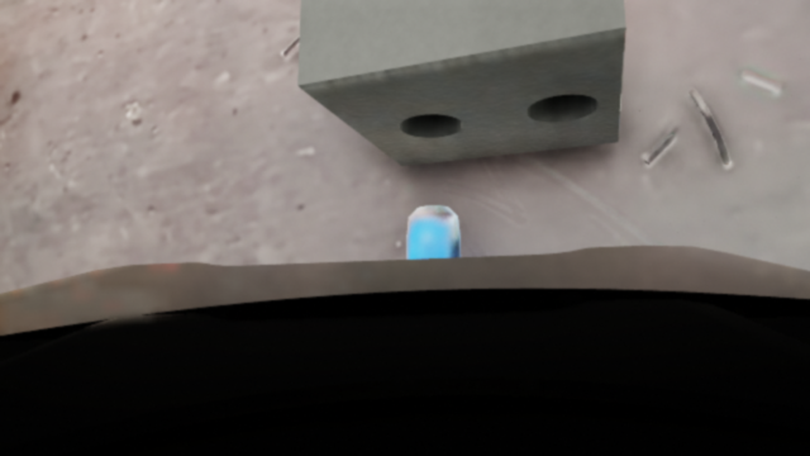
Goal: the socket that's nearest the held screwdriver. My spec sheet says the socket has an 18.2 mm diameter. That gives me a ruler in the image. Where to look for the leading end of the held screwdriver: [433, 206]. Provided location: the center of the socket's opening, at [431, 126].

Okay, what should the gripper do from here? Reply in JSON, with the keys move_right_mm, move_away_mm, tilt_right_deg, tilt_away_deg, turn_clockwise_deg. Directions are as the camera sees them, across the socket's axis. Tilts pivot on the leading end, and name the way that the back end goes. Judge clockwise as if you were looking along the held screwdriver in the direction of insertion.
{"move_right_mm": -0.3, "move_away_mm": 2.1, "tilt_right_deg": 0, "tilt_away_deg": -1, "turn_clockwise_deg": 0}

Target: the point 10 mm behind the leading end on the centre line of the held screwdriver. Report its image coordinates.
[433, 242]

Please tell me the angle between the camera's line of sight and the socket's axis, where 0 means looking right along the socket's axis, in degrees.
69°

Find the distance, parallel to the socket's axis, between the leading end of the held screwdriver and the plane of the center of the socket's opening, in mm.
23.9 mm

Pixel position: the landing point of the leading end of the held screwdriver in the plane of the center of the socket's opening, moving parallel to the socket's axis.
[432, 123]
